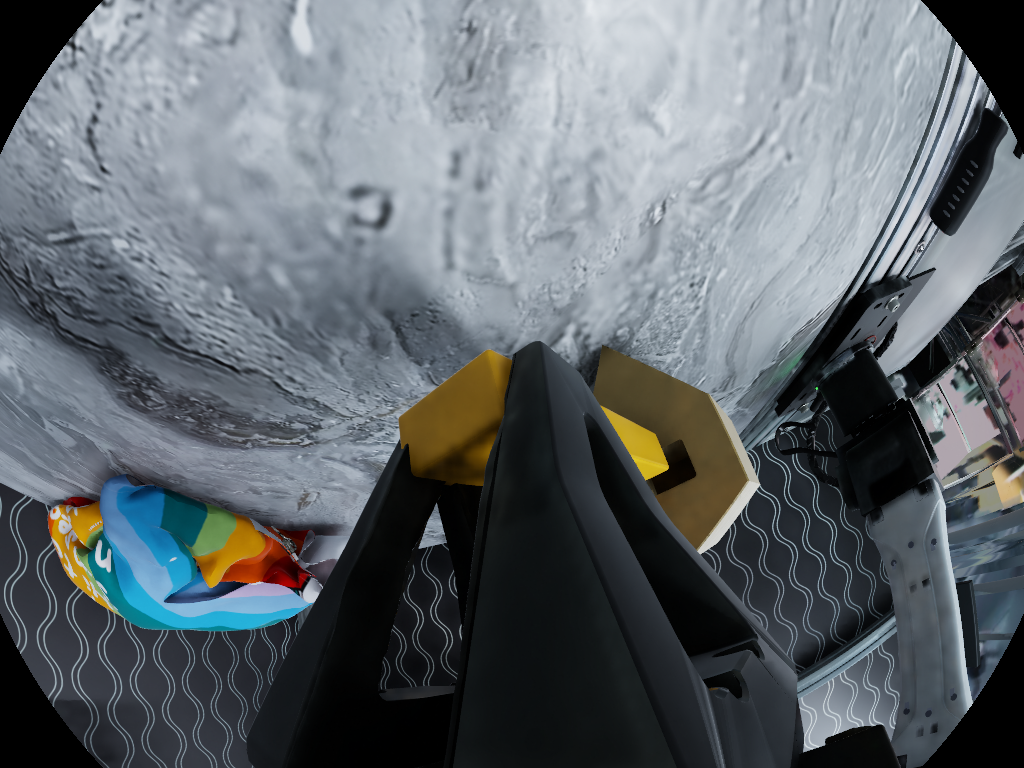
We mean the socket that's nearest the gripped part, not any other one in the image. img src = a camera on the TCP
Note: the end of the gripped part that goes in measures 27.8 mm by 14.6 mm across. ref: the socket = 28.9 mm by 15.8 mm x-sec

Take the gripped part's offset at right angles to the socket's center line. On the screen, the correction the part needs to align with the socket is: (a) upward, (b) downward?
(b) downward
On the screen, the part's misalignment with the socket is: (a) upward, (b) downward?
(a) upward
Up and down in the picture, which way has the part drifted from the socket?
Up
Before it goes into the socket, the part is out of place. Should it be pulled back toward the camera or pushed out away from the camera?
Pulled back
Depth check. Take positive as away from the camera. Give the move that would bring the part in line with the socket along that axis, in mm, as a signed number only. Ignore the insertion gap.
-6.5
